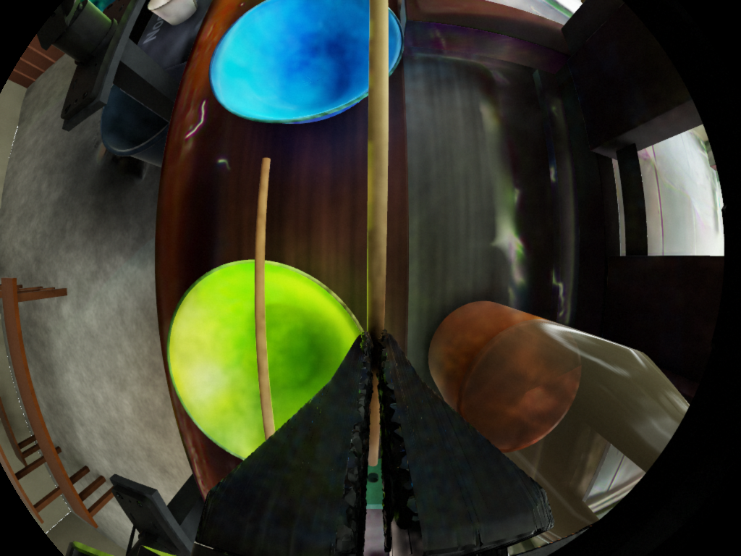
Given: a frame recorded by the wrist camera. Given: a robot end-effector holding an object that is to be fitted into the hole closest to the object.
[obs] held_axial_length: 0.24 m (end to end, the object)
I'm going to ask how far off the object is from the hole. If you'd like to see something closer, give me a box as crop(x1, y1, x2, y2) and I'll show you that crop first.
crop(330, 420, 430, 520)
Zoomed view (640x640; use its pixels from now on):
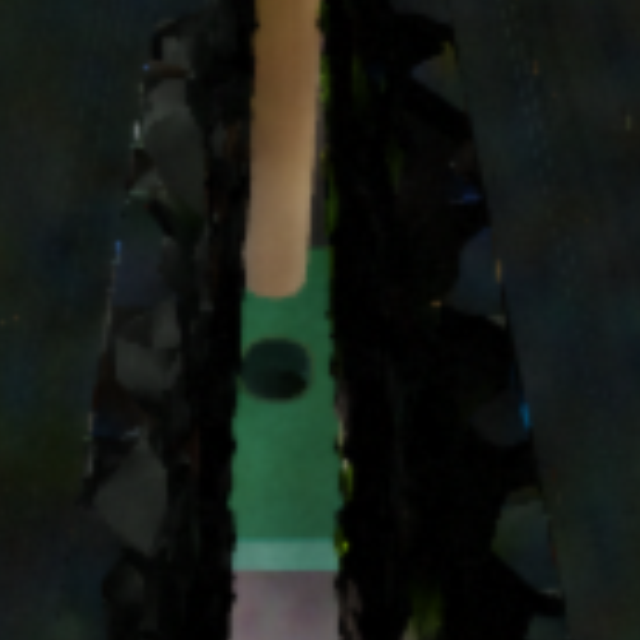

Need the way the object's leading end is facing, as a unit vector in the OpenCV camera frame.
[0.00, 0.86, 0.52]

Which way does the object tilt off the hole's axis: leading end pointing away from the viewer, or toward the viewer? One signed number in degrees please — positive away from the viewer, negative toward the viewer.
0

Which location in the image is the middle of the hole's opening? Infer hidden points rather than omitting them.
(276, 369)

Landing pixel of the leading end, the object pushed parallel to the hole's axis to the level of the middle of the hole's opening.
(272, 337)

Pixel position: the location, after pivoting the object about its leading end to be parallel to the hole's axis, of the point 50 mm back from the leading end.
(277, 34)

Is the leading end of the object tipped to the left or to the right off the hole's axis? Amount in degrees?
0 degrees

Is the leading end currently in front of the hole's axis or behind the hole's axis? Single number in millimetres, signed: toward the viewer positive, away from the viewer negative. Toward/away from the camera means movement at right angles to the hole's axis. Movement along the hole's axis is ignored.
-3.9

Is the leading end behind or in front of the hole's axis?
behind

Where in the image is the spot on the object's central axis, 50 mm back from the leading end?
(279, 38)
